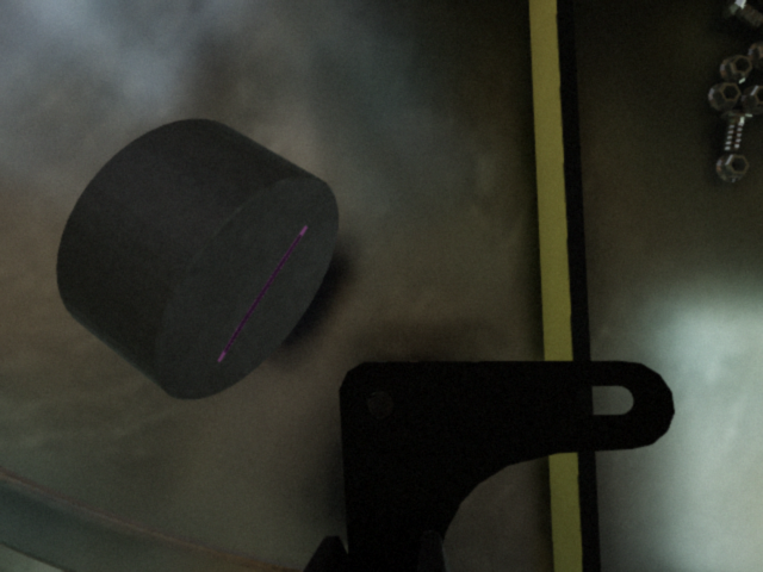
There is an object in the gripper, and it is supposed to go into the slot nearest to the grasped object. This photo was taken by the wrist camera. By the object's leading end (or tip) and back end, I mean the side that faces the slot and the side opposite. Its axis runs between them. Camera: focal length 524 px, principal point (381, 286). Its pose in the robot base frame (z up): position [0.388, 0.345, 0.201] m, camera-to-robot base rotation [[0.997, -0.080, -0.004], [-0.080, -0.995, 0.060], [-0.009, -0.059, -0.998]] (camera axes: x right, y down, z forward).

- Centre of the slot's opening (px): (262, 293)
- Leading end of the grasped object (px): (347, 371)
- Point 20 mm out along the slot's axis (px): (322, 334)
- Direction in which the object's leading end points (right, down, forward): [-0.72, -0.65, 0.25]
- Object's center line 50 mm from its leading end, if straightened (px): (529, 497)
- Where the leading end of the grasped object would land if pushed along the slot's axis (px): (255, 307)
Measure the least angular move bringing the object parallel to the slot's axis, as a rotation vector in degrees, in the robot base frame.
[-3, 0, 10]
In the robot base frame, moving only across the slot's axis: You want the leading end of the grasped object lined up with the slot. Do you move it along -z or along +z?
+z
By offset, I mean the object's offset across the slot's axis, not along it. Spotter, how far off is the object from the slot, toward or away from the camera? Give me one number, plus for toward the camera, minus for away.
-2 mm
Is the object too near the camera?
No
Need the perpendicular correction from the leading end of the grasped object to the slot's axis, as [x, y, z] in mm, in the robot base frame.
[2.4, 3.6, 1.0]
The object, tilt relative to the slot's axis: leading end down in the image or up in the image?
Up
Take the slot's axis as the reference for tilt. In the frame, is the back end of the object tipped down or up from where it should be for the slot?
down
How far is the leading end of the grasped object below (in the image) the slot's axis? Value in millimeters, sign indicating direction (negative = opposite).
4
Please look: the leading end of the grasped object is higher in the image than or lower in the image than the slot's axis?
Lower
